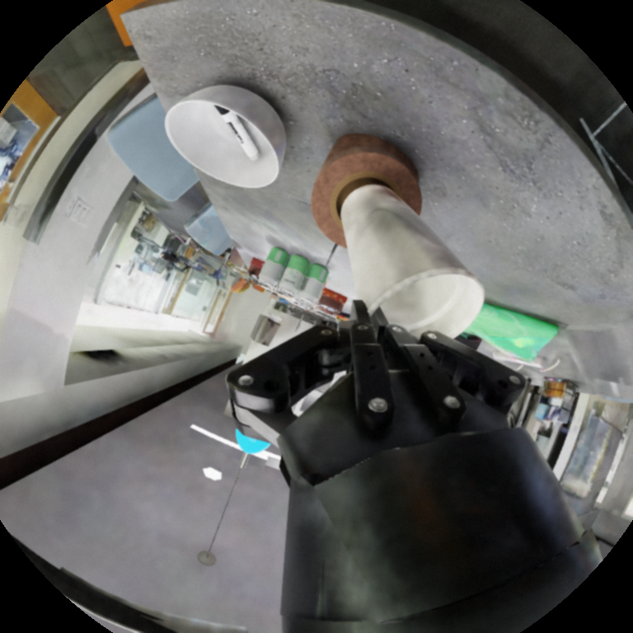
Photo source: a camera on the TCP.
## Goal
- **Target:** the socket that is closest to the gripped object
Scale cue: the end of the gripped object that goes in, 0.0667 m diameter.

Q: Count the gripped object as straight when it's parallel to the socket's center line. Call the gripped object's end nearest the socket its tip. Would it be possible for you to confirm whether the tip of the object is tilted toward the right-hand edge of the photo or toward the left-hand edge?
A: It is tilted toward the left-hand edge.
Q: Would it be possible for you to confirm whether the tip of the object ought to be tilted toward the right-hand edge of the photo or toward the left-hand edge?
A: It ought to be tilted toward the right-hand edge.
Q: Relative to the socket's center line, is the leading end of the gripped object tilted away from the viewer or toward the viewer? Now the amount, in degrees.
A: 5° toward
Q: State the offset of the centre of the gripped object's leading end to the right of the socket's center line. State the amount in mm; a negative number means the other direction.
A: 3
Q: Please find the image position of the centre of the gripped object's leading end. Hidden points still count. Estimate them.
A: x=370, y=211
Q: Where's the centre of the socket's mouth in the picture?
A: x=367, y=206
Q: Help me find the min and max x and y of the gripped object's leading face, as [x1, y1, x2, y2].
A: [340, 183, 399, 236]
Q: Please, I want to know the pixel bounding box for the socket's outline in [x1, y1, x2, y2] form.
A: [336, 177, 397, 232]
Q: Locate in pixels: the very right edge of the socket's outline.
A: x=397, y=200
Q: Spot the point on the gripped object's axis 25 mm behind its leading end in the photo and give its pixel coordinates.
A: x=377, y=223
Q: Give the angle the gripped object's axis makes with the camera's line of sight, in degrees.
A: 33
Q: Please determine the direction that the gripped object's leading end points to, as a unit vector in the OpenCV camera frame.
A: [-0.11, -0.78, 0.62]
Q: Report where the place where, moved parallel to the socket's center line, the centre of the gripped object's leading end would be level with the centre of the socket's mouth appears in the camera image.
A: x=369, y=204
